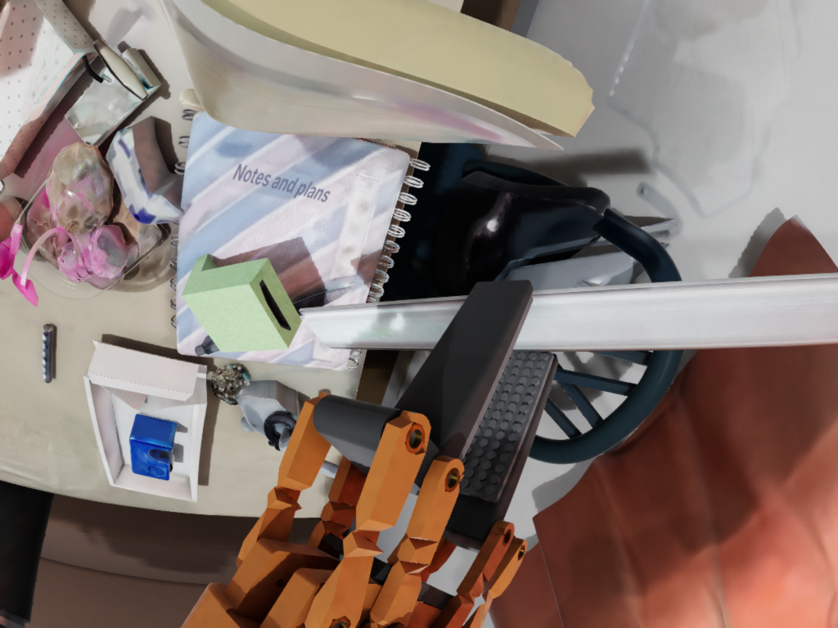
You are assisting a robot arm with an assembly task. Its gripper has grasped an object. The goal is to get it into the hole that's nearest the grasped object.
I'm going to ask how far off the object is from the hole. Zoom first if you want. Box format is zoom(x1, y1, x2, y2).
zoom(190, 190, 470, 470)
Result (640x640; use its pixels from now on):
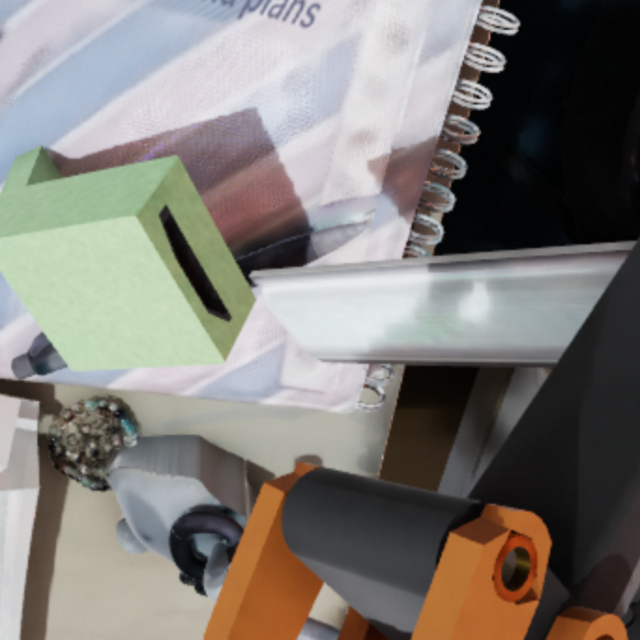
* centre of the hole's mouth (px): (194, 271)
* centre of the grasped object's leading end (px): (286, 321)
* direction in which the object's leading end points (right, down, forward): [-0.80, 0.04, 0.59]
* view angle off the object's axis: 39°
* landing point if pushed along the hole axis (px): (186, 328)
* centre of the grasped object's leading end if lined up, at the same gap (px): (293, 261)
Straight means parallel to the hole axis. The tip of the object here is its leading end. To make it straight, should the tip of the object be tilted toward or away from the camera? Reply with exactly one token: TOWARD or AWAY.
TOWARD
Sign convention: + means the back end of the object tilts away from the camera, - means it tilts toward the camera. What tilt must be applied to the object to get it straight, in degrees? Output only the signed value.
+20
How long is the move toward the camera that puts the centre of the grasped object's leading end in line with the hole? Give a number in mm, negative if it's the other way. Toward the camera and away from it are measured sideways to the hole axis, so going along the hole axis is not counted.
-6
